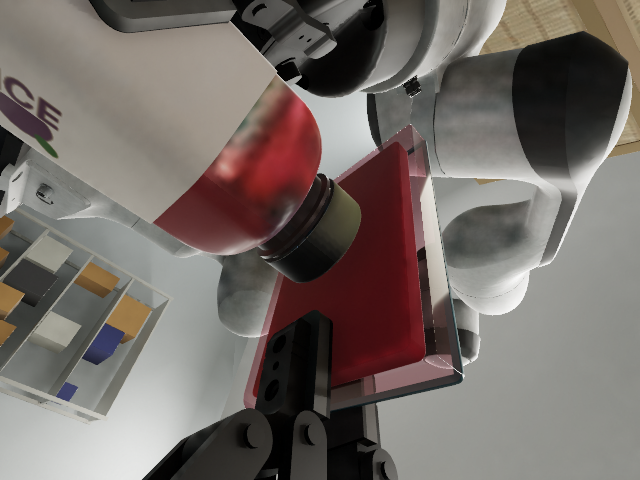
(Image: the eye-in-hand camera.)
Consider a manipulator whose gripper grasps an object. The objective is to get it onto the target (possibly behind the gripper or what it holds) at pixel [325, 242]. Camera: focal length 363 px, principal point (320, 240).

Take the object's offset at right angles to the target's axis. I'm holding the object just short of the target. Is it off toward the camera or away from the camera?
It's off away from the camera.
